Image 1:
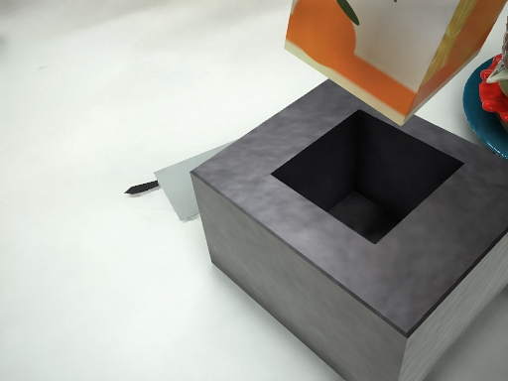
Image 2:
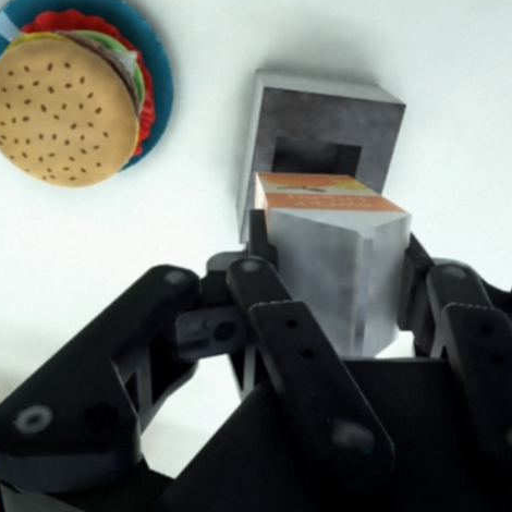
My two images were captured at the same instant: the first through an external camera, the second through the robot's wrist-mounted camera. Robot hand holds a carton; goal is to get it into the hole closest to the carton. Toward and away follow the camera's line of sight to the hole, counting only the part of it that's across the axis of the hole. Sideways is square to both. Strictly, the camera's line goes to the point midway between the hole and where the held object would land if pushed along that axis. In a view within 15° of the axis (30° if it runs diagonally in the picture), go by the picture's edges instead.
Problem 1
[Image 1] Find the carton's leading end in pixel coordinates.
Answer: x=382, y=51
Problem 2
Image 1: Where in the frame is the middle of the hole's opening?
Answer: x=366, y=168
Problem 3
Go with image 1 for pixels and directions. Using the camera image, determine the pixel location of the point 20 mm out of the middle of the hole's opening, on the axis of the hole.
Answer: x=370, y=115
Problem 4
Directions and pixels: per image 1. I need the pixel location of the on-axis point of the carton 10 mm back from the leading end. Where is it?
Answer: x=395, y=20
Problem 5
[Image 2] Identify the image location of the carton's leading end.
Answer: x=300, y=216
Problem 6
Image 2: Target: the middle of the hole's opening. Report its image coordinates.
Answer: x=312, y=180
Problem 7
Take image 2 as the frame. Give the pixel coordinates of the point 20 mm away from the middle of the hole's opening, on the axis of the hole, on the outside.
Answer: x=319, y=196
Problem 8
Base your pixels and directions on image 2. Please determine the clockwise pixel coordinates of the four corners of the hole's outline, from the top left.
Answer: x=277, y=136, x=362, y=146, x=344, y=220, x=263, y=211
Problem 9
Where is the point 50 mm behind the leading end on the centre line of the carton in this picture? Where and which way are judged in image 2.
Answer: x=320, y=248
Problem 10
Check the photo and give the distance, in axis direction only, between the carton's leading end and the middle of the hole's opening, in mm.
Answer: 32.7 mm
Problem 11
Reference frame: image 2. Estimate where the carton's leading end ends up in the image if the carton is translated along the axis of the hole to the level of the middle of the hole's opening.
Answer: x=289, y=187
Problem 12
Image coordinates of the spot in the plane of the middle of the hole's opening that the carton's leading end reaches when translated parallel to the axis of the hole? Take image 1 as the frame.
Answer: x=374, y=144
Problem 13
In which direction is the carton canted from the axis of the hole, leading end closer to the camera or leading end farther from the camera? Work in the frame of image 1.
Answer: Farther
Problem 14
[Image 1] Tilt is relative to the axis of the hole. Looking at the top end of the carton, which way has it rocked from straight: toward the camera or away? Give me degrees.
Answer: Toward the camera, 5°
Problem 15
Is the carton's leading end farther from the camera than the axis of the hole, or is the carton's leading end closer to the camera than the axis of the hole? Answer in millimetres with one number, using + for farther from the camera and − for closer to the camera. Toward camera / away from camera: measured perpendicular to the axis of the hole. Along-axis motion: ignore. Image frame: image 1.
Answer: 11.2
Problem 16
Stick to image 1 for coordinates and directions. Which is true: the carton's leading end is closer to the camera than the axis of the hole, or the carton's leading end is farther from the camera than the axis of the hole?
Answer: Farther
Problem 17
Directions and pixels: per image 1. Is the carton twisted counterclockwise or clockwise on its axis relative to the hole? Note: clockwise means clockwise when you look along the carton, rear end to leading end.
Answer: Counterclockwise
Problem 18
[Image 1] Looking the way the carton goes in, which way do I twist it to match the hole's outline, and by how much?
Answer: Clockwise, 5°
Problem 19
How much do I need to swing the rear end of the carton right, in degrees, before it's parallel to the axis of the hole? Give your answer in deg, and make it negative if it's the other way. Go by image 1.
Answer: -13
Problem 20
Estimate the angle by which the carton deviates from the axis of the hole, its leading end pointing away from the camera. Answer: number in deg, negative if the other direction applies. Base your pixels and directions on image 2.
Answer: 13
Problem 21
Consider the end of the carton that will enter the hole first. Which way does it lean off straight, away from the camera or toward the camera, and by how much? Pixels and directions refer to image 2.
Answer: Away from the camera, 13°
